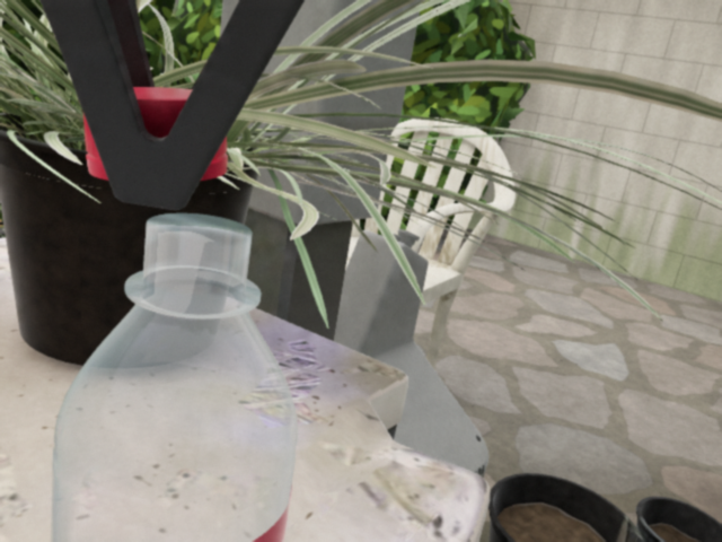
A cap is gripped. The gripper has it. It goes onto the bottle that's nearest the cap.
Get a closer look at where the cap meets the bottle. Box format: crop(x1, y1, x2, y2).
crop(0, 30, 320, 350)
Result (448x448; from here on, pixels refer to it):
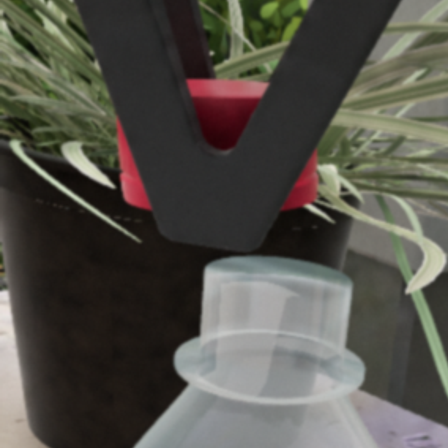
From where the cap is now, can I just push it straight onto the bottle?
Not yet. Tilt the cap's upper end 6.8 degrees right, pivoting on its leading end. Shift the cap 10.5 mm right and 5.5 mm towards the camera. Then guide it straight on.
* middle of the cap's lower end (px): [223, 194]
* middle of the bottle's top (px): [280, 275]
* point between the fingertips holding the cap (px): [218, 220]
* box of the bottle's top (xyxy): [204, 256, 352, 297]
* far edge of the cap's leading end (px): [227, 178]
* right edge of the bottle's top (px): [353, 282]
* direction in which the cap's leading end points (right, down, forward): [-0.05, 0.94, 0.34]
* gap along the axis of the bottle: 11.8 mm
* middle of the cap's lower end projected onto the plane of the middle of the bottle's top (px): [218, 261]
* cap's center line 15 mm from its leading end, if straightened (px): [229, 106]
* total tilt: 6.8 degrees
